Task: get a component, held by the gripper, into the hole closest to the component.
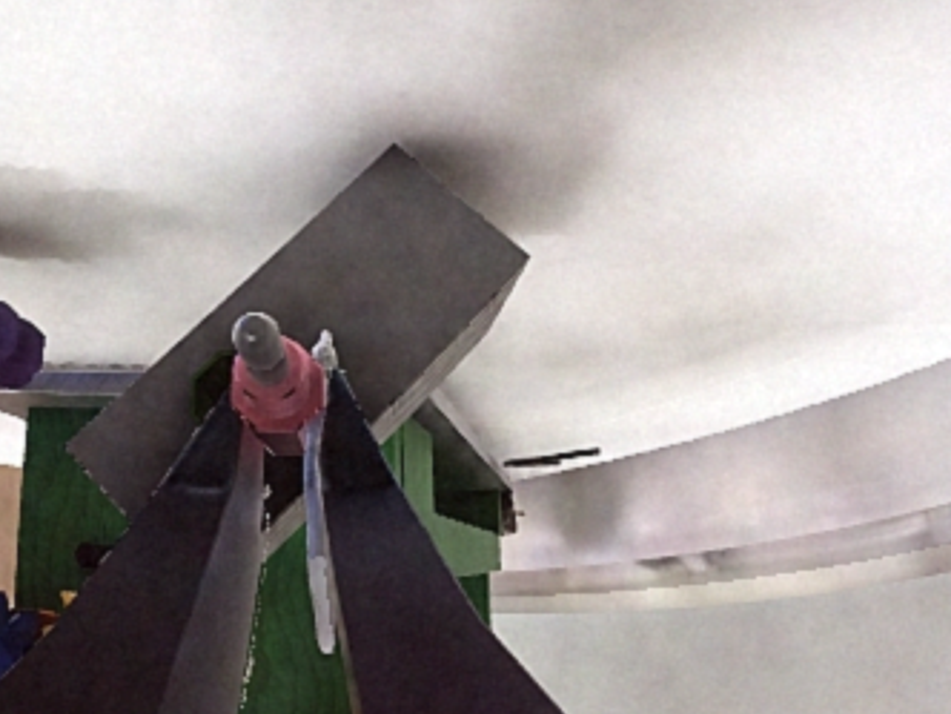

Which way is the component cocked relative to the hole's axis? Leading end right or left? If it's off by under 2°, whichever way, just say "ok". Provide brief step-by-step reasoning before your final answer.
Leading end at (290, 418)
30 mm back along its center line: (267, 363)
If it were straight, that would be at (273, 365)
The difference has a component of 6.3 px left
At about 10.46 px/mm, that's 6.3 / 10.46 = 0.6 mm
Its rear end leans asin(0.6 / 30) = 1° that way, so its leading end points right
So: ok

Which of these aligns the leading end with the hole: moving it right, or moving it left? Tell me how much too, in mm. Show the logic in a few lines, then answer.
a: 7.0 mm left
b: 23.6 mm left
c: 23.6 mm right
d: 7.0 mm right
Leading end at (290, 418), hole at (239, 397)
Gap along the axis ≈ 2.8 mm
Pushed straight in, it lands at (291, 421)
Its miss has a component of 53.5 px right
Scale that way ≈ 7.62 px/mm
Offset = 53.5 / 7.62 = 7.0 mm
So: a

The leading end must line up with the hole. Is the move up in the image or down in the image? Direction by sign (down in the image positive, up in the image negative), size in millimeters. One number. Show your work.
Leading end at (290, 418), hole at (239, 397)
Gap along the axis ≈ 2.8 mm
Pushed straight in, it lands at (291, 421)
Its miss has a component of 22.3 px down in the image
Scale that way ≈ 7.37 px/mm
Offset = 22.3 / 7.37 = 3.0 mm
So: -3.0
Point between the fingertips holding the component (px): (287, 396)
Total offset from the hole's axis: 7.6 mm
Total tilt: 1°
